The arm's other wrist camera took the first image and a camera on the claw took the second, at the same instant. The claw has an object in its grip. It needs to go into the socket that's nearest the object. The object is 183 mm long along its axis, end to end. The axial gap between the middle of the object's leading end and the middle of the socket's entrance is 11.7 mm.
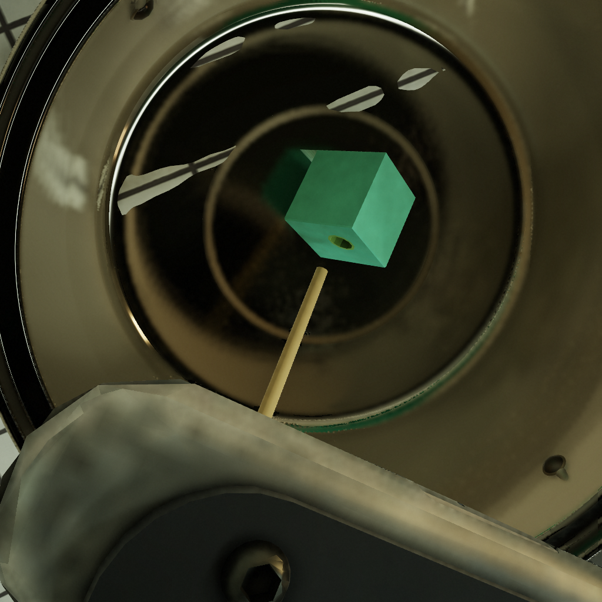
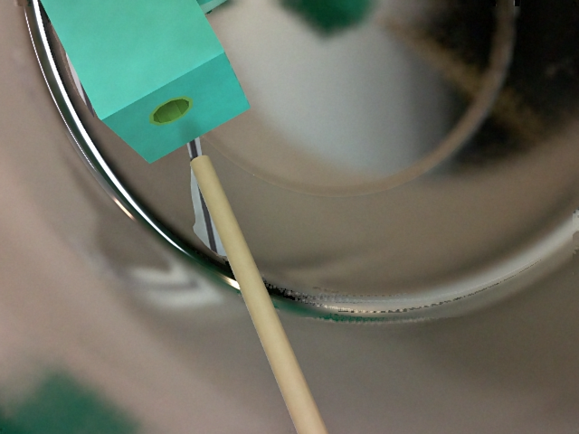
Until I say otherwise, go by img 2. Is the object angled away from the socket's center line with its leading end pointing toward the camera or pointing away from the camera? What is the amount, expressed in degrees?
away, 6°
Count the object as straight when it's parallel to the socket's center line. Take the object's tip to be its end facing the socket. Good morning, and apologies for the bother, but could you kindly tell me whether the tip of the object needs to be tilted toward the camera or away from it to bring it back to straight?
Toward
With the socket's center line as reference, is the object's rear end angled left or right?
left
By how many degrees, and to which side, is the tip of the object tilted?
5° to the right
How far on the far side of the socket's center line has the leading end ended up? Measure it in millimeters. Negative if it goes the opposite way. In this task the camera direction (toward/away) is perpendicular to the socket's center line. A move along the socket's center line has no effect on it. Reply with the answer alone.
+3
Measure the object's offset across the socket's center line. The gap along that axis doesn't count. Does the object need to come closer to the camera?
Yes.
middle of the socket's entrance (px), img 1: (341, 242)
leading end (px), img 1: (322, 270)
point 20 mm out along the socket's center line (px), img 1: (318, 291)
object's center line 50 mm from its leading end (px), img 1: (271, 398)
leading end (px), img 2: (199, 161)
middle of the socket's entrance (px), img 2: (171, 111)
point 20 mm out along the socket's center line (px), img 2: (213, 191)
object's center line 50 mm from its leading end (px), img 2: (293, 386)
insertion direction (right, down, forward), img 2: [-0.47, -0.85, 0.24]
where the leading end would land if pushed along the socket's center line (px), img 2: (175, 115)
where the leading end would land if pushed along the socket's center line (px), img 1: (334, 242)
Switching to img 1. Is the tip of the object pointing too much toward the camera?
No
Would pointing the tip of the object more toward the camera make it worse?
No
